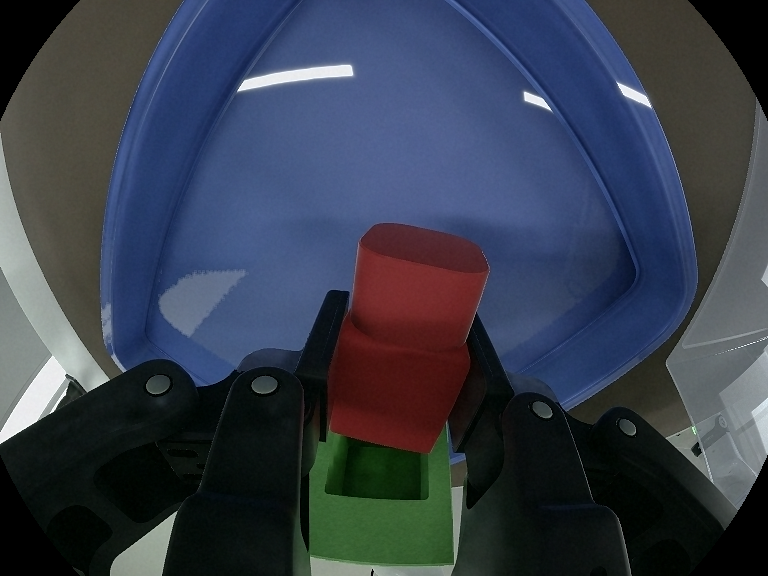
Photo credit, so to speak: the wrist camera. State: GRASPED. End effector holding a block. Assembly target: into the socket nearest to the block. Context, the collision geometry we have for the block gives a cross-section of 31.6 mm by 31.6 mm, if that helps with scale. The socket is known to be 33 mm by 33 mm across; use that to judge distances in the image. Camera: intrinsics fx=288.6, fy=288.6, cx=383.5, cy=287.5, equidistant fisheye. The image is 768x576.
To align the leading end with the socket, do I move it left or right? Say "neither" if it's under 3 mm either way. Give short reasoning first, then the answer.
Leading end at [387, 407], socket at [379, 453]
Gap along the axis ≈ 10.4 mm
Pushed straight in, it lands at [388, 421]
Its miss has a component of 10.8 px right
Scale that way ≈ 2.86 px/mm
Offset = 10.8 / 2.86 = 3.8 mm
Final answer: left
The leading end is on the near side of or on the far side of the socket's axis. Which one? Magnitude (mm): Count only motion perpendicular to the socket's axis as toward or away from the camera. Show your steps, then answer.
Leading end at [387, 407], socket at [379, 453]
Gap along the axis ≈ 10.4 mm
Pushed straight in, it lands at [388, 421]
Its miss has a component of 31.5 px to the far side
Scale that way ≈ 2.45 px/mm
Offset = 31.5 / 2.45 = 12.9 mm
Final answer: far side, 12.9 mm
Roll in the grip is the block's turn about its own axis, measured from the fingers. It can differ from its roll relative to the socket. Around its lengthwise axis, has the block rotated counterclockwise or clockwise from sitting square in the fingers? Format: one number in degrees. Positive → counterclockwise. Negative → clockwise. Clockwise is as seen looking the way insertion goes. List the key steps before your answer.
Across its leading end, its midline runs from [342, 395] to [433, 416]
Square in the fingers, that would run from [341, 400] to [433, 412]
So it's rolled about 7° clockwise
Final answer: -7
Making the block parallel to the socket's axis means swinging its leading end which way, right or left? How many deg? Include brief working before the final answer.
Leading end at [387, 407]
50 mm back along its center line: [420, 271]
If it were straight, that would be at [384, 282]
The difference has a component of 38.6 px right
At about 4.34 px/mm, that's 38.6 / 4.34 = 8.9 mm
Its rear end leans asin(8.9 / 50) = 10° that way, so its leading end points left
Final answer: right, 10 degrees
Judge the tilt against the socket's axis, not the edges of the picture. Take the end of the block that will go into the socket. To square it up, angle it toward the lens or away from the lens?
Away from the lens
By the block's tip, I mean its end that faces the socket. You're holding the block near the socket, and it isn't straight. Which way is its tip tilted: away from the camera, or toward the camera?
toward
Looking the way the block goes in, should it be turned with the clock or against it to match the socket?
Against it
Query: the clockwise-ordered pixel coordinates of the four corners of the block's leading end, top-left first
[354, 366], [435, 384], [430, 455], [328, 431]
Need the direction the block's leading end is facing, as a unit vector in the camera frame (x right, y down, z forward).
[-0.15, 0.88, 0.45]
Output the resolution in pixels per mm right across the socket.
3.0
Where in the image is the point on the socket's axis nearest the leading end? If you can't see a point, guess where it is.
[378, 441]
